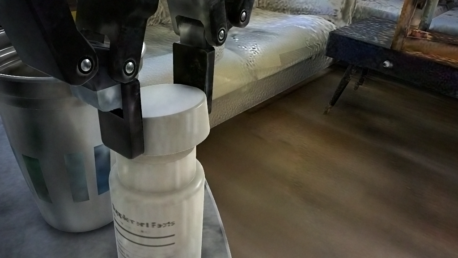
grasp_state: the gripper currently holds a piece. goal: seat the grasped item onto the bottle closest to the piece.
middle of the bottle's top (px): (155, 140)
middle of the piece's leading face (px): (163, 133)
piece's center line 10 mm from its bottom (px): (161, 115)
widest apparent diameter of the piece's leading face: 93 px
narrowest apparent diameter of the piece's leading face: 39 px
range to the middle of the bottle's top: 19.9 cm
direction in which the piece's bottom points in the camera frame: [0.07, 0.90, 0.43]
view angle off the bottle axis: 56.8 degrees
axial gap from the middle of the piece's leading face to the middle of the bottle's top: 6.3 mm
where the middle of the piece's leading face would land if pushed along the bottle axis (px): (164, 144)
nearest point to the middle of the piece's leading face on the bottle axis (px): (155, 129)

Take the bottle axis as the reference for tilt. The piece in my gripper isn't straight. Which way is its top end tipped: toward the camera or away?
Away from the camera.

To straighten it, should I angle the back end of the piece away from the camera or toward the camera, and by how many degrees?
Toward the camera, 6.9 degrees

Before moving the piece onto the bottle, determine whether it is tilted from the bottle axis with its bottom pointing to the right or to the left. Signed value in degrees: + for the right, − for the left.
7.1

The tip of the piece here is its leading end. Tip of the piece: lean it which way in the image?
Left

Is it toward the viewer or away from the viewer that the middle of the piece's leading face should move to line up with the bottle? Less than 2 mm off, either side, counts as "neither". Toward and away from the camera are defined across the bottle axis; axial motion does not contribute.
away

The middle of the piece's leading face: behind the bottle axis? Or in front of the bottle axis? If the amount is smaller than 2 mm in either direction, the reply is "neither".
in front
